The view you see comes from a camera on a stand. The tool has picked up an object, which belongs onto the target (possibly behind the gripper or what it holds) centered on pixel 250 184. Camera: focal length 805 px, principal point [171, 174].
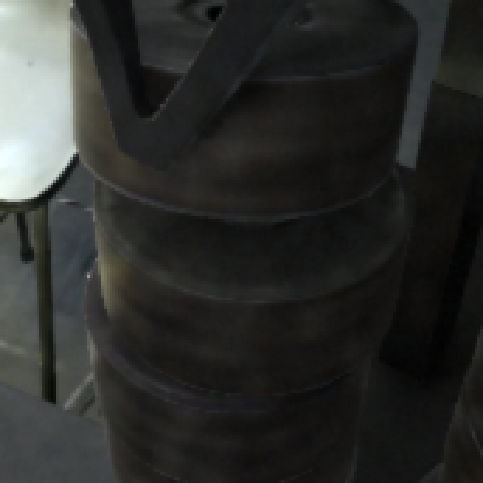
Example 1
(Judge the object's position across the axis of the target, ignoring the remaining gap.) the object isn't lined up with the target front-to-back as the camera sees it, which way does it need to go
forward, toward the camera
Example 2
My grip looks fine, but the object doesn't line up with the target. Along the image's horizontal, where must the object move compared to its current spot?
To the right of it.
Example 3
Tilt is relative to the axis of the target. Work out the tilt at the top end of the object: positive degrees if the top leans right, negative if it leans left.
+3°
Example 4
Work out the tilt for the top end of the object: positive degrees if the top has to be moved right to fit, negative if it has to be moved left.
-3°
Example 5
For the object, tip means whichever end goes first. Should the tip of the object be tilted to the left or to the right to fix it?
The tip should be tilted to the right.
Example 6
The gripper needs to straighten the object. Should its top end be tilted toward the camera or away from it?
toward
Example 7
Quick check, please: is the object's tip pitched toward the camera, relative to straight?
Yes
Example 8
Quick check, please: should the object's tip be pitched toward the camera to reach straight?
No
